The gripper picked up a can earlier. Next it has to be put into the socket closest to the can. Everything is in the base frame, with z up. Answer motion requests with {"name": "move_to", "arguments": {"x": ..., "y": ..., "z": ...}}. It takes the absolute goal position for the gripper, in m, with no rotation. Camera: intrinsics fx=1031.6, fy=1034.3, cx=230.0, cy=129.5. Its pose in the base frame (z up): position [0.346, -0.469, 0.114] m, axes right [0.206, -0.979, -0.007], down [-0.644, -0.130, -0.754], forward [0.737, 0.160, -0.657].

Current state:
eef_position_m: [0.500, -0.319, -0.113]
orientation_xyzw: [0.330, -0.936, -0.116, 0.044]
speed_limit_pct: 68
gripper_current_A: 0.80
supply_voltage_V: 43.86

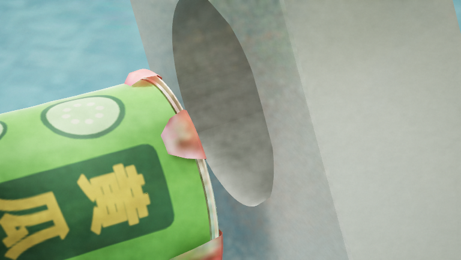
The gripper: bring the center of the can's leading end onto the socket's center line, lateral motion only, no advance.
{"name": "move_to", "arguments": {"x": 0.509, "y": -0.312, "z": -0.099}}

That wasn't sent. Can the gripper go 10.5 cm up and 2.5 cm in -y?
{"name": "move_to", "arguments": {"x": 0.500, "y": -0.344, "z": -0.008}}
